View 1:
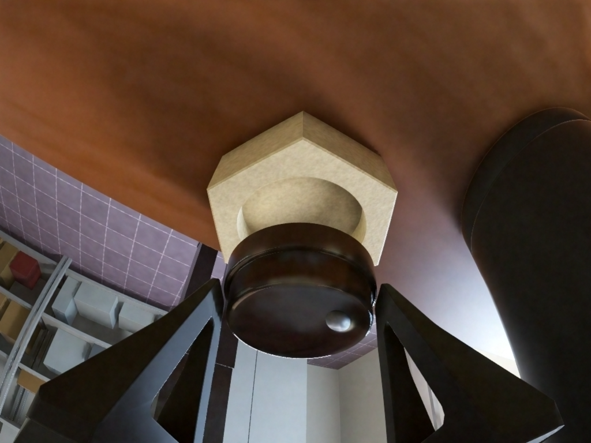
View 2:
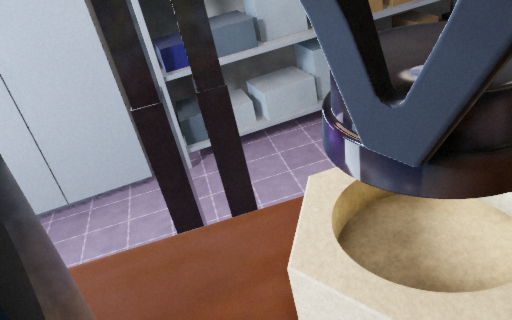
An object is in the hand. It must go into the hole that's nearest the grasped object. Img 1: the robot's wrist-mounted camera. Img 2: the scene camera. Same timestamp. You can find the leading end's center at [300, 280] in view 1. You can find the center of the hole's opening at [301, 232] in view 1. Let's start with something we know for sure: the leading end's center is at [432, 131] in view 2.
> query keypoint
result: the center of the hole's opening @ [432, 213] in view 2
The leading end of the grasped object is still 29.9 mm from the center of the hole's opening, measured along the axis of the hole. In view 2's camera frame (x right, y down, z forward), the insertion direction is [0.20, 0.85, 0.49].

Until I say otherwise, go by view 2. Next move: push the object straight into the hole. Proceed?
Not yet. Tilt the object's rear end 3 deg left, pivoting on its leading end. Then slide it straight in.
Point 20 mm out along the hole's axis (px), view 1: [301, 262]
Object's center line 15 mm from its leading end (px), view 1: [299, 310]
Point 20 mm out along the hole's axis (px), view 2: [432, 161]
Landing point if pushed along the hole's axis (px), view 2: [431, 213]
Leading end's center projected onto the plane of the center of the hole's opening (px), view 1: [301, 232]
